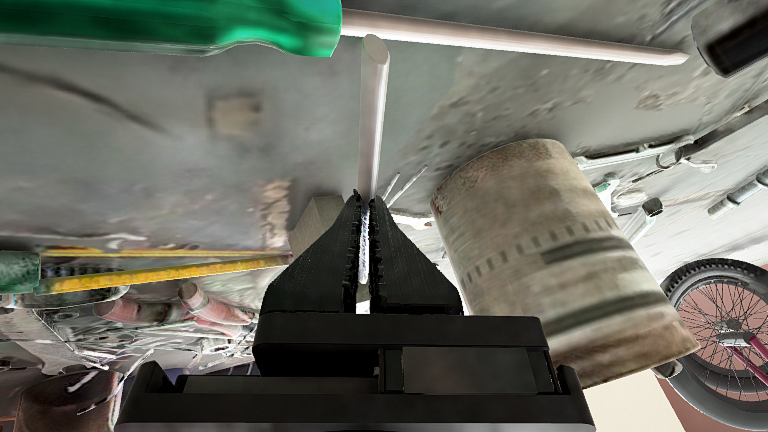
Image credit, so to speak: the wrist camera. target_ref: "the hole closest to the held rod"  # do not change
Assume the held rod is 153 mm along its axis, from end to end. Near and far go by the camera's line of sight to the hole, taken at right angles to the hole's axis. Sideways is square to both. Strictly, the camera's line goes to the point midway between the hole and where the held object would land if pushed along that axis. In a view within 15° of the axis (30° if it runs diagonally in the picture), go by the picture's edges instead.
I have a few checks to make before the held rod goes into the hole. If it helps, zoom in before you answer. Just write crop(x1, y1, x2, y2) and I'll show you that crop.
crop(330, 210, 430, 310)
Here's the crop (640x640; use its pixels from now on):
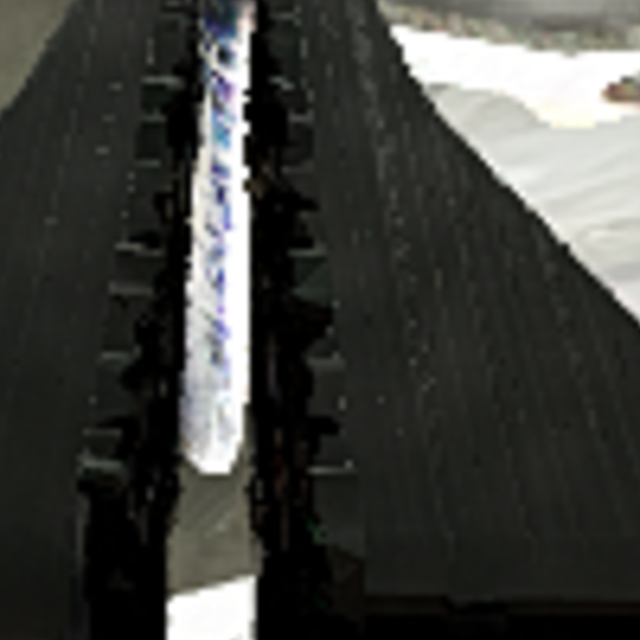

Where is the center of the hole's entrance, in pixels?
(183, 443)

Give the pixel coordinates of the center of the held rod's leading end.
(199, 410)

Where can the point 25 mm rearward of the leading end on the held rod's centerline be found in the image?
(207, 293)

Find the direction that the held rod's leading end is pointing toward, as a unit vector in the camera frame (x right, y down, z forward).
[-0.07, 0.51, 0.86]

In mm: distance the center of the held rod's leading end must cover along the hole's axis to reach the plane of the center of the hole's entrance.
8.0 mm

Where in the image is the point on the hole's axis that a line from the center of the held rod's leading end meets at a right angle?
(217, 409)

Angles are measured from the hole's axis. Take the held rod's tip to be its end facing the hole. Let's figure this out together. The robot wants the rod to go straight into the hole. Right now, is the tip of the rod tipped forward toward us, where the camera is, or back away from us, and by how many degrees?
Back away from us, 16 degrees.

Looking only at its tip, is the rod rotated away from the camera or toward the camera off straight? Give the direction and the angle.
Away from the camera, 16°

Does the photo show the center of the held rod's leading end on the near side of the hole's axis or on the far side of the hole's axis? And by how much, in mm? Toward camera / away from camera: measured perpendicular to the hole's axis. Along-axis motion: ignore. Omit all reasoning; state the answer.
1.5 mm to the near side

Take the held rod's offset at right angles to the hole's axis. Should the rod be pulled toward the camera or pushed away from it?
pushed

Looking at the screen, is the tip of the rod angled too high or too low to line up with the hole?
Too low

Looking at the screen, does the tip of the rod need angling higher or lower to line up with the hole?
Higher
